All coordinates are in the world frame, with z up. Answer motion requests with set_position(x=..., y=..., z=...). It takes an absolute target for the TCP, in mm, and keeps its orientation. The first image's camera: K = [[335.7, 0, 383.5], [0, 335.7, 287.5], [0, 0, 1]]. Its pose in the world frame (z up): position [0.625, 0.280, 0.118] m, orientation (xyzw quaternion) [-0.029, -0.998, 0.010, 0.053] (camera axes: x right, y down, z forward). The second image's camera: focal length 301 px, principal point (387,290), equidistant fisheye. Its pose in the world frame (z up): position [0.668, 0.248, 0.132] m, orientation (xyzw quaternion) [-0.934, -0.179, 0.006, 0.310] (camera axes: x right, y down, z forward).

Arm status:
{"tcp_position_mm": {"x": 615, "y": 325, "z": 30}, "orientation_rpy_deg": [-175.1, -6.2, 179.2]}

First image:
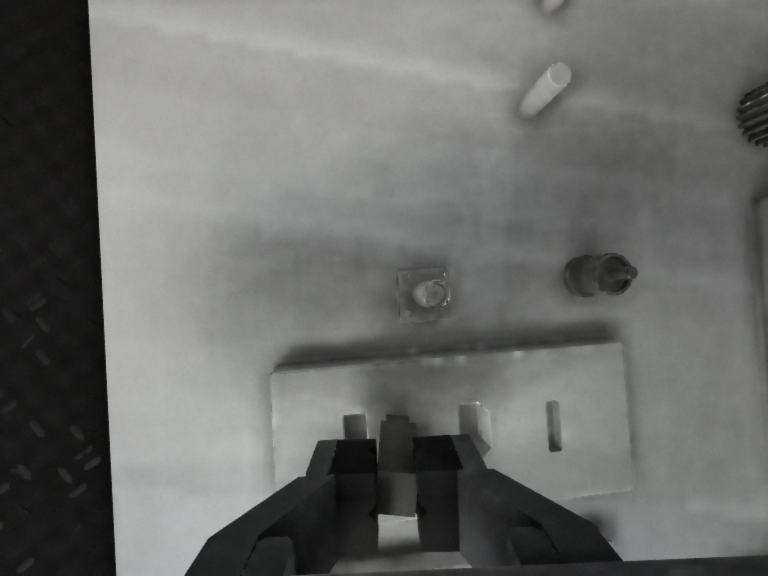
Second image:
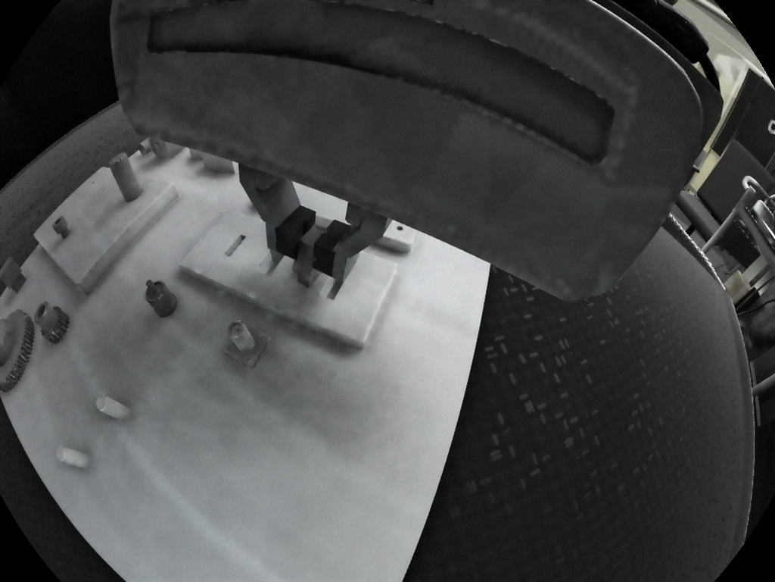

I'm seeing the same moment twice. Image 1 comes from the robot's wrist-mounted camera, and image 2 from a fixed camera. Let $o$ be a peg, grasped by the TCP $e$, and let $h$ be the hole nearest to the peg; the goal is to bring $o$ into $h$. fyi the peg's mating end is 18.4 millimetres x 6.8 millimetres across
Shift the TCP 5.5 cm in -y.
set_position(x=615, y=270, z=30)
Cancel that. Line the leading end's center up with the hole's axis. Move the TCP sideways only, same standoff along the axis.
set_position(x=627, y=325, z=30)
